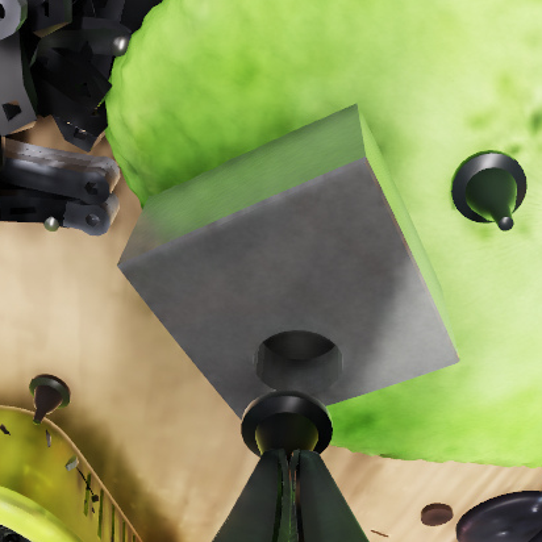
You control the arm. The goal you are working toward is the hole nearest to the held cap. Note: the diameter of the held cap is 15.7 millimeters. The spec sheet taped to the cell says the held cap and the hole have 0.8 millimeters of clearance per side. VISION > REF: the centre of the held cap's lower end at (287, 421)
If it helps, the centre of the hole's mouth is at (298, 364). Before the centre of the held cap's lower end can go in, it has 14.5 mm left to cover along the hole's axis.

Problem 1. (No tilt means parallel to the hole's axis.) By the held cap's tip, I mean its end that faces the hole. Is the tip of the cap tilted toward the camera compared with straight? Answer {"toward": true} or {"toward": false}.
{"toward": false}
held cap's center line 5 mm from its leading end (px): (286, 440)
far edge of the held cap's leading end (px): (285, 454)
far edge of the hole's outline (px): (296, 395)
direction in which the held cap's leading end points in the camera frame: [0.03, -0.43, 0.90]
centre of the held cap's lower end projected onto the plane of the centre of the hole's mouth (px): (290, 364)
